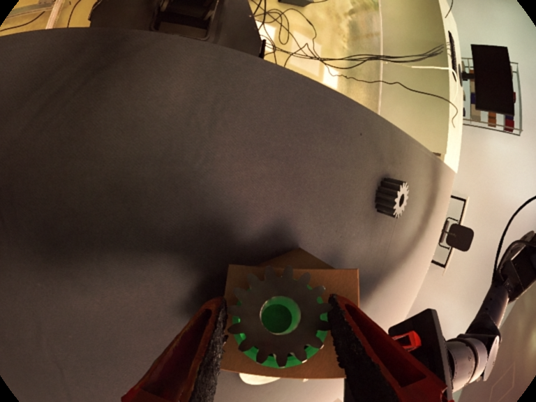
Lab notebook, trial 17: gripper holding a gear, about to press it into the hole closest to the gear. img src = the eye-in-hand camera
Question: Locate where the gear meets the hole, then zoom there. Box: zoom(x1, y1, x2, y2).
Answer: zoom(230, 250, 380, 400)
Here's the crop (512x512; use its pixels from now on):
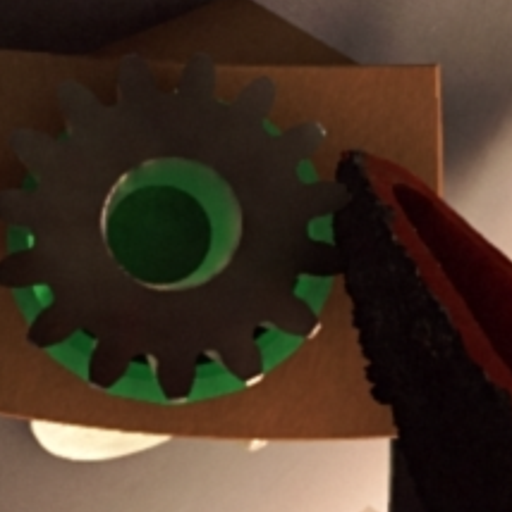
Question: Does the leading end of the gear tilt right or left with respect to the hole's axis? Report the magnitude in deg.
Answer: 8° left
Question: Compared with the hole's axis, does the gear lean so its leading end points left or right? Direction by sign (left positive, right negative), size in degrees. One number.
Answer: 8
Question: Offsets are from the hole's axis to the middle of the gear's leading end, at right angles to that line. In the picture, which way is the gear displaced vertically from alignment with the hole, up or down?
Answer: Up
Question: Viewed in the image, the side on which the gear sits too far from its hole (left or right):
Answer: Left
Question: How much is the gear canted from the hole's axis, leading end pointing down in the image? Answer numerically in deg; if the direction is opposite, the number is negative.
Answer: 2
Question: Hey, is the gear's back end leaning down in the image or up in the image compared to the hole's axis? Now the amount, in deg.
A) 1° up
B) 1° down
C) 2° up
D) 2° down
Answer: C
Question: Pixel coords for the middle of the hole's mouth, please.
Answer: (169, 248)
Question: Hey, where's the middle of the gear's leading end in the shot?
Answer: (158, 235)
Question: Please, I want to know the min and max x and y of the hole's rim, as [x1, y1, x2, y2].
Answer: [28, 114, 312, 384]
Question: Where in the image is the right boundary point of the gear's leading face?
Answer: (303, 229)
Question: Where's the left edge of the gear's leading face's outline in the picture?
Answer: (11, 231)
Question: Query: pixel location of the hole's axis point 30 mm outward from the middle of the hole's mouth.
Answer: (153, 247)
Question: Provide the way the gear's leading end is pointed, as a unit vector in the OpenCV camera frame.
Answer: [-0.02, 0.55, 0.83]
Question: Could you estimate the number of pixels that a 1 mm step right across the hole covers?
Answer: 6.6
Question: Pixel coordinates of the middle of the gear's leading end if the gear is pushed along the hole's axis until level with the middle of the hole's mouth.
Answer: (162, 235)
